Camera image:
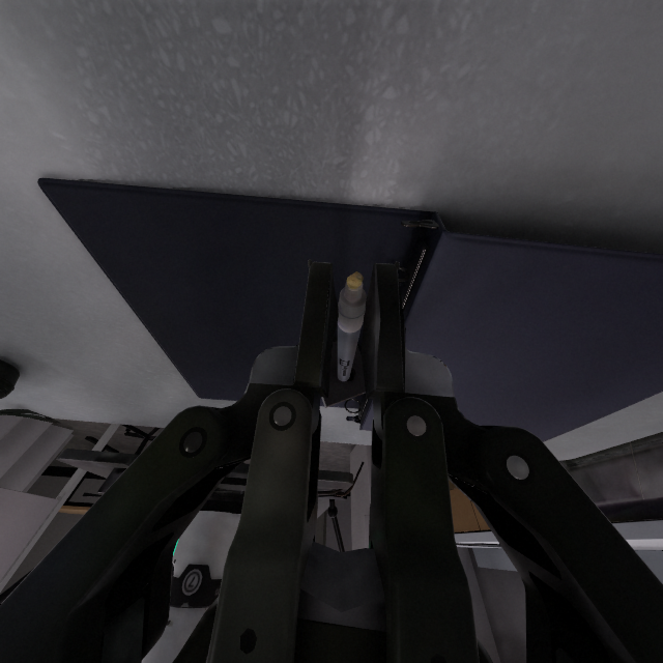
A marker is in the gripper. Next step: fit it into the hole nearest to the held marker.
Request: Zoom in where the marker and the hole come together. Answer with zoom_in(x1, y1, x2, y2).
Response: zoom_in(290, 330, 400, 440)
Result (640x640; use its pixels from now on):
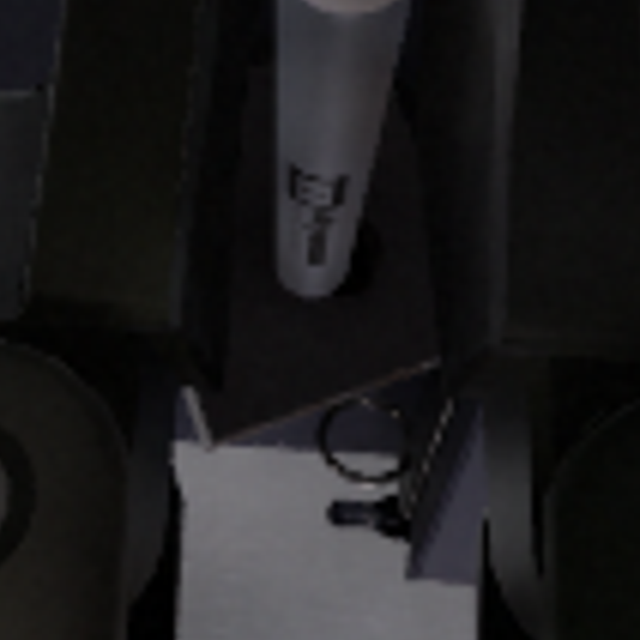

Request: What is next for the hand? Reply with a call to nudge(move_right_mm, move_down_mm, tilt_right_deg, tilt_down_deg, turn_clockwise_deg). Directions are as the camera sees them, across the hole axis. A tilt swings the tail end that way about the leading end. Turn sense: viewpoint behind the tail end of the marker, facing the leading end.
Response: nudge(4.6, -1.8, 5, 2, 0)
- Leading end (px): [311, 262]
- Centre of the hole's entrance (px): [341, 252]
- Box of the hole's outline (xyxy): [299, 210, 384, 295]
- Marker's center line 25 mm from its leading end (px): [317, 217]
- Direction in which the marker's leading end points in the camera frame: [0.02, 0.41, 0.91]
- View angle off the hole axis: 14 degrees
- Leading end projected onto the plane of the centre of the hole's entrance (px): [310, 264]
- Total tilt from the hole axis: 5 degrees
